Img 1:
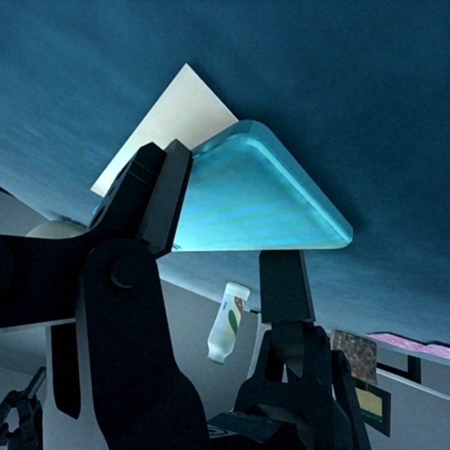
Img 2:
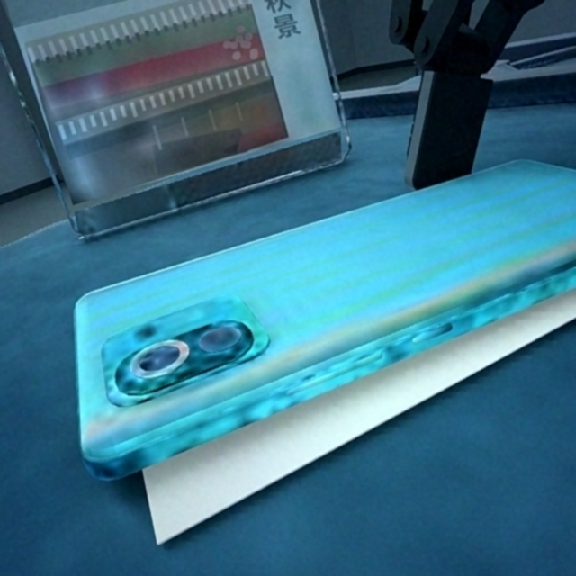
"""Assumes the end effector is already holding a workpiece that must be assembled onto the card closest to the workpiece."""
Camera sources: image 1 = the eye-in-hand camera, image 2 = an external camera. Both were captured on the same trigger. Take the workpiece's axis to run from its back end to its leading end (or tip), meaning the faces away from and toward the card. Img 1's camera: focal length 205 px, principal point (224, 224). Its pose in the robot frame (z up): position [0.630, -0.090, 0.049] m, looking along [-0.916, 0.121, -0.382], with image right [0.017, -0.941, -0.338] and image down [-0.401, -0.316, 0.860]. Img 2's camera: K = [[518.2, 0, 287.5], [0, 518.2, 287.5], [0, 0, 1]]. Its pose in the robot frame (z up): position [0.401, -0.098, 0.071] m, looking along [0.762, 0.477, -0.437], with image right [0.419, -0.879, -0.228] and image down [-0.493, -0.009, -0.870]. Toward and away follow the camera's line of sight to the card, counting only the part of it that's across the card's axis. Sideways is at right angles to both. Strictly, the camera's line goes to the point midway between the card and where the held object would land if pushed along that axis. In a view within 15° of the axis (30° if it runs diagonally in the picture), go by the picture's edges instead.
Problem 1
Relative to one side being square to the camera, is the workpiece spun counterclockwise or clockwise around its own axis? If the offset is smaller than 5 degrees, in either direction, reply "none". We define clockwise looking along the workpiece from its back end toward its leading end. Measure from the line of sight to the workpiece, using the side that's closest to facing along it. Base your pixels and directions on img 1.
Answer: Clockwise
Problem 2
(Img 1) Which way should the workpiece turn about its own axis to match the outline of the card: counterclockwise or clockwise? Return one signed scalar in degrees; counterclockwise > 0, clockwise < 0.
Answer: 2
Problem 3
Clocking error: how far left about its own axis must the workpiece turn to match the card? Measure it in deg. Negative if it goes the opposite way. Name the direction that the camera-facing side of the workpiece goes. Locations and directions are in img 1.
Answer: 2
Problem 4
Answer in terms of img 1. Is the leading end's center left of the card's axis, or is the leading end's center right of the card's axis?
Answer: Right
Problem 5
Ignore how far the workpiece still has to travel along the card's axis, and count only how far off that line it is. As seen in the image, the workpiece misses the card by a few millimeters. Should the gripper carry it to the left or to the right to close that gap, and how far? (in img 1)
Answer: To the left, 0.7 mm
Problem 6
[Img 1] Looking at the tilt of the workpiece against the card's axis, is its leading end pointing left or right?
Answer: Left
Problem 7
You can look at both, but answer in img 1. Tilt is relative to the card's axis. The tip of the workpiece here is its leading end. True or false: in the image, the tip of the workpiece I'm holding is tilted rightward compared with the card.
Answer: False
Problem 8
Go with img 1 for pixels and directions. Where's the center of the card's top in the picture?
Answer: (186, 209)
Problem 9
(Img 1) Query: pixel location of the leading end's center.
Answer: (184, 216)
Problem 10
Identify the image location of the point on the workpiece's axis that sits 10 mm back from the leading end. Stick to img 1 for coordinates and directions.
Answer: (178, 231)
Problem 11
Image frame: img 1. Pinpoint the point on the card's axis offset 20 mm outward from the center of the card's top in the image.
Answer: (171, 239)
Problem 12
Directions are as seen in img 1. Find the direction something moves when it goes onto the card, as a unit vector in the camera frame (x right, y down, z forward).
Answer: [0.34, -0.86, 0.38]
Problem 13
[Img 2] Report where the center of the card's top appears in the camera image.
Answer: (375, 289)
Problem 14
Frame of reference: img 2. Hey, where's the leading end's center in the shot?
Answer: (375, 276)
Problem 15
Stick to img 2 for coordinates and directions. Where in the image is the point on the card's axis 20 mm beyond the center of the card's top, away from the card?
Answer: (363, 222)
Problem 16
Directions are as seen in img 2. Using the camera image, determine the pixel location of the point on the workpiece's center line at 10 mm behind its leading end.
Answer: (371, 243)
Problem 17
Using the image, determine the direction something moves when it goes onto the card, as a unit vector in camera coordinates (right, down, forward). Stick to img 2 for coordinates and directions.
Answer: [0.23, 0.87, 0.44]
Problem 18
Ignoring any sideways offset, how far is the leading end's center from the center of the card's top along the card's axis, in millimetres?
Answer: 4.2 mm
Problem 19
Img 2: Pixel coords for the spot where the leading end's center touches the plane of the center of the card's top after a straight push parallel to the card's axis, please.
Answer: (377, 289)
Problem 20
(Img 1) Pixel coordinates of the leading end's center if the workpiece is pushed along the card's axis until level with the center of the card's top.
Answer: (187, 210)
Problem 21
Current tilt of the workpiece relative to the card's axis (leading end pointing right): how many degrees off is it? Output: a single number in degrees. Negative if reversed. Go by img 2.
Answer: -3
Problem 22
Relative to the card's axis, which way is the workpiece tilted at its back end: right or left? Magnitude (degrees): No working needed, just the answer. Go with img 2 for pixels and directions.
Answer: Right, 3 degrees
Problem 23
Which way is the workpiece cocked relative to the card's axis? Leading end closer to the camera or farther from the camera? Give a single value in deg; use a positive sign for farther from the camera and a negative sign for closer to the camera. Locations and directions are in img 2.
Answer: 2
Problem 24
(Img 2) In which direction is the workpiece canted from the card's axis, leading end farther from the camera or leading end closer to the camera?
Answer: Farther
